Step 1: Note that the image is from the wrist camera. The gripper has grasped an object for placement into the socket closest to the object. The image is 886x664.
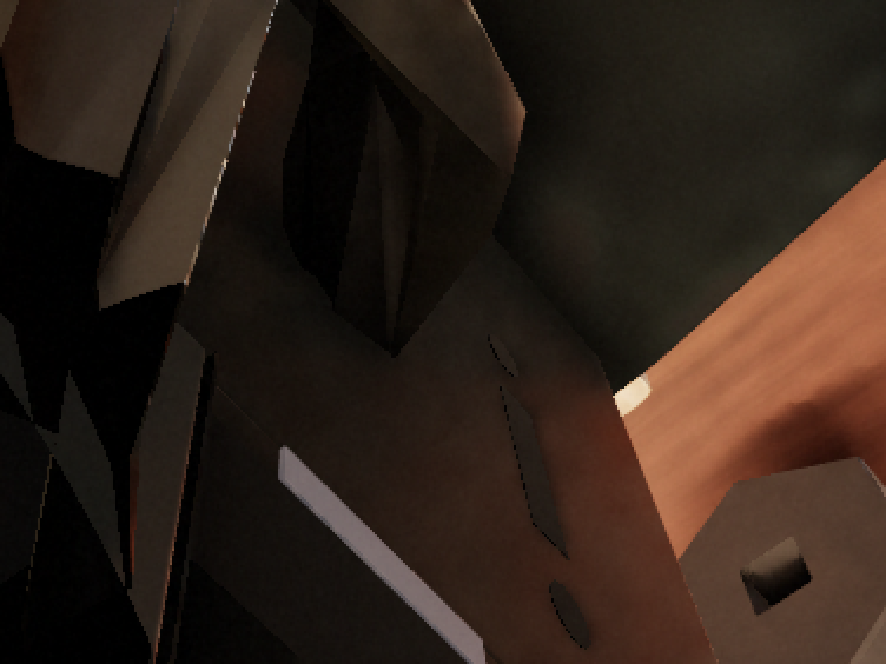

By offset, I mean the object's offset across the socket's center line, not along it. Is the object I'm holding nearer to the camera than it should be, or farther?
It's farther than it should be.
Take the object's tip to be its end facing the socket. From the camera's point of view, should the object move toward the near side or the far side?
Toward the near side.
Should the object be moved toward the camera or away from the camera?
toward the camera
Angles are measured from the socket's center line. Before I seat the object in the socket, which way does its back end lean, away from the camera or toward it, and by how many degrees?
Toward the camera, by 8 degrees.
